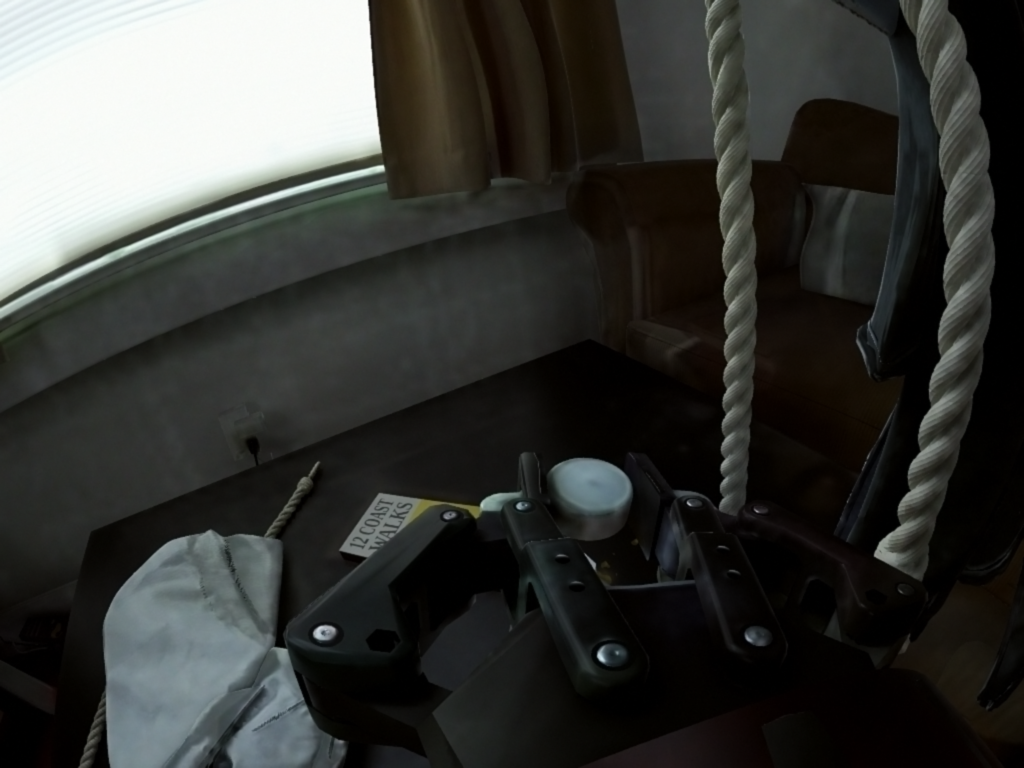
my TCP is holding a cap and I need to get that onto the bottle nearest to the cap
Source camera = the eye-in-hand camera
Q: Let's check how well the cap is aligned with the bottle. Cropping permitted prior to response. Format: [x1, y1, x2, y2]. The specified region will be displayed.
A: [510, 460, 690, 640]
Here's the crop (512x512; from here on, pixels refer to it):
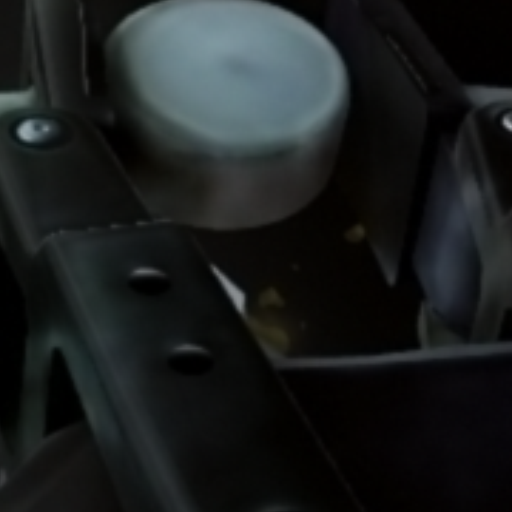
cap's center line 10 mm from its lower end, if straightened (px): (209, 79)
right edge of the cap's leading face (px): (333, 142)
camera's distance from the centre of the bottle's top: 19.3 cm
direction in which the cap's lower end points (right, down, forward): [-0.03, 0.87, 0.49]
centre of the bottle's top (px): (158, 315)

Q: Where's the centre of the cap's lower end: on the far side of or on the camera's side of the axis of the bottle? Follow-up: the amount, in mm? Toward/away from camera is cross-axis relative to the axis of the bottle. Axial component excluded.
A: 1.6 mm to the camera's side

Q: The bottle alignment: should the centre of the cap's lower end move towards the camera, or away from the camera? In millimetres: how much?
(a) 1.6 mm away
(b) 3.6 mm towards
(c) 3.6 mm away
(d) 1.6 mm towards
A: a

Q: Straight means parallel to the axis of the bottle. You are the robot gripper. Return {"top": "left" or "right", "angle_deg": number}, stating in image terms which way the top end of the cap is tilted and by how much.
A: {"top": "right", "angle_deg": 9}
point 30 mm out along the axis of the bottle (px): (143, 165)
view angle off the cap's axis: 47°
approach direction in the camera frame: [0.13, 0.87, 0.48]
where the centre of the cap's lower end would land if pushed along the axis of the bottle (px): (222, 319)
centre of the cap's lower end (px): (213, 140)
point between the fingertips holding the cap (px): (204, 50)
